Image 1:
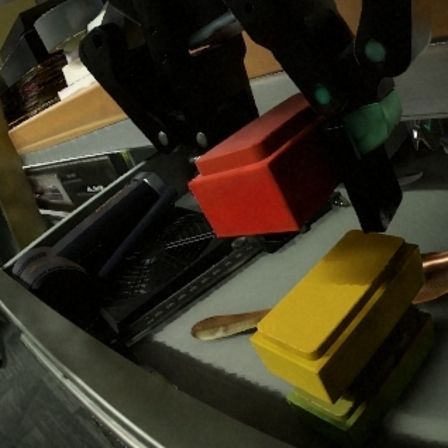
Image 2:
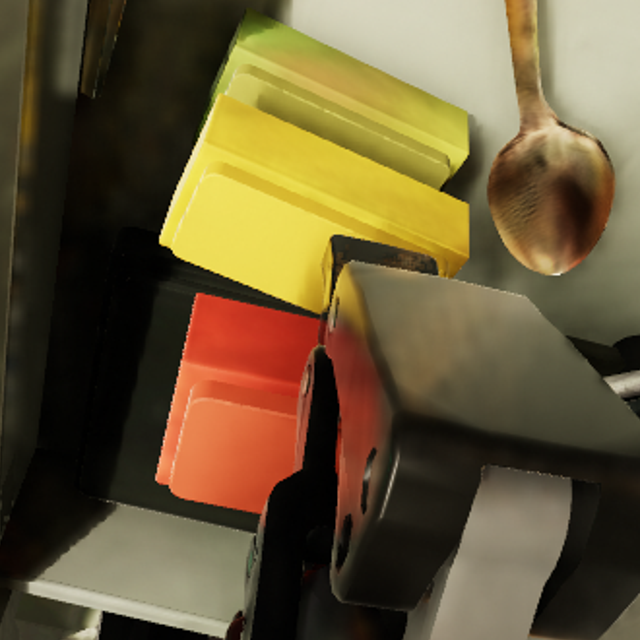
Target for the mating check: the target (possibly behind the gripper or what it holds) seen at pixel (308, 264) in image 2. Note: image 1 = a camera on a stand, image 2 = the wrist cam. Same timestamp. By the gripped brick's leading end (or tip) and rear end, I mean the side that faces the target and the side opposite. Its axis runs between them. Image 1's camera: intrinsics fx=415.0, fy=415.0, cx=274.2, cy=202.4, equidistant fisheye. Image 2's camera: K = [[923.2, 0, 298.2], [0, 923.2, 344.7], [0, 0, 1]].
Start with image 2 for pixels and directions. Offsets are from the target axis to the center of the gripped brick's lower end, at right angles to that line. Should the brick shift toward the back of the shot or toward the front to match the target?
Toward the back

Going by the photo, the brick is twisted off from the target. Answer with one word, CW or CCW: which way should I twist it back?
CW

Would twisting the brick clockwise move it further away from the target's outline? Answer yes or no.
No

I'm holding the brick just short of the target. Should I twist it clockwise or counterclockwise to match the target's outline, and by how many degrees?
Clockwise, 11 degrees.

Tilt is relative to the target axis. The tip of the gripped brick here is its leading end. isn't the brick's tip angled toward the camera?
no

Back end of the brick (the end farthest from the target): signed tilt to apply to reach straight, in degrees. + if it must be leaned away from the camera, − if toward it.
7°

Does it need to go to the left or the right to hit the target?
left

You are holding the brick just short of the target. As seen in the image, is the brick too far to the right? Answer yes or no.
Yes

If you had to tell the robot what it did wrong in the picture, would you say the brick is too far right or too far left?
I'd say it's too far right.

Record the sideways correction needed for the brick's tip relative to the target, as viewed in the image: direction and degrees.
Right, 3°

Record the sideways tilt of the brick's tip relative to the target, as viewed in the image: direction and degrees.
Left, 3°

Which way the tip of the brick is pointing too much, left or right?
It points too much to the left.
